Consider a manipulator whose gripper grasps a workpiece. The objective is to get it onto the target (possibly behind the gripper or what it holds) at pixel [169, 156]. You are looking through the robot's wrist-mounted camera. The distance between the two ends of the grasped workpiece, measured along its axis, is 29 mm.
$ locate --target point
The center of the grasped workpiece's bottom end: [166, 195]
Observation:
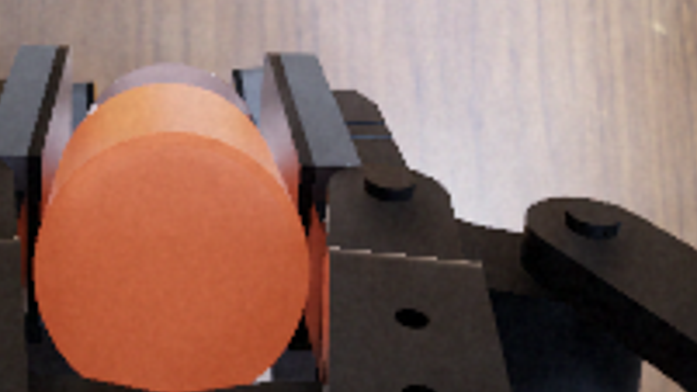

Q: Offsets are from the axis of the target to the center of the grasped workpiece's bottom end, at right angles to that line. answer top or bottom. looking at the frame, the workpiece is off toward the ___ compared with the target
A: bottom

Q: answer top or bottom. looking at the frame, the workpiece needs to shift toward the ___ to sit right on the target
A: top

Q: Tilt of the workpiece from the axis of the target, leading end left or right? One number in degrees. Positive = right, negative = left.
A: -1

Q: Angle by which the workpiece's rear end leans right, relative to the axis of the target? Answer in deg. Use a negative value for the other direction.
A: 1

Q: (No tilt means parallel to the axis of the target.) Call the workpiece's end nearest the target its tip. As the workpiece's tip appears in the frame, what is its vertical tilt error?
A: Tip tilted up
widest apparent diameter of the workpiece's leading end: 225 px
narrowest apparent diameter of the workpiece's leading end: 223 px
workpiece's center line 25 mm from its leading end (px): [171, 261]
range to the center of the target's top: 15.1 cm
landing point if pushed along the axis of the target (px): [166, 192]
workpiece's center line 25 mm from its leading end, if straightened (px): [166, 205]
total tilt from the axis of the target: 12 deg
